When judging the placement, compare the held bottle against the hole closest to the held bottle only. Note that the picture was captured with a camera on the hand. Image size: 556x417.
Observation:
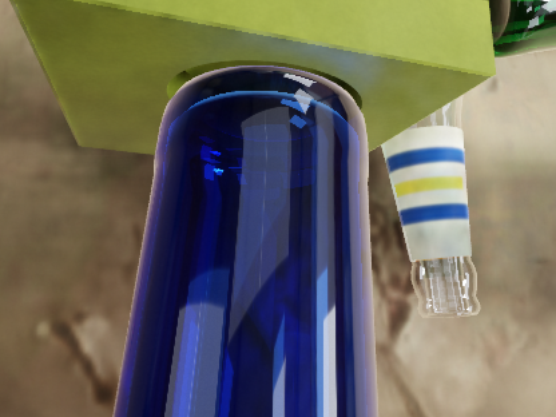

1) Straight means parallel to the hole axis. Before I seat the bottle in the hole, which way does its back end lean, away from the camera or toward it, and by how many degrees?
Toward the camera, by 7 degrees.

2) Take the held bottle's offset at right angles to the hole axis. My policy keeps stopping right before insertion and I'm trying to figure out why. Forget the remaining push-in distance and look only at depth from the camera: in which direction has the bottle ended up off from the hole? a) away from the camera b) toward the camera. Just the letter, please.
b

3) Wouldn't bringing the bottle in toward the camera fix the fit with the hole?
No
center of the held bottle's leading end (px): (266, 108)
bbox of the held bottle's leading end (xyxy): [177, 60, 354, 143]
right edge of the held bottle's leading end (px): (353, 114)
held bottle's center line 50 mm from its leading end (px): (257, 272)
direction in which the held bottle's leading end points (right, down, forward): [0.02, -0.88, 0.47]
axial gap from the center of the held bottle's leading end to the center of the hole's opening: 5 mm
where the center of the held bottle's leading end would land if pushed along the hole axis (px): (267, 94)
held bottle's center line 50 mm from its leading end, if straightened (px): (253, 274)
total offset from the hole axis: 8 mm
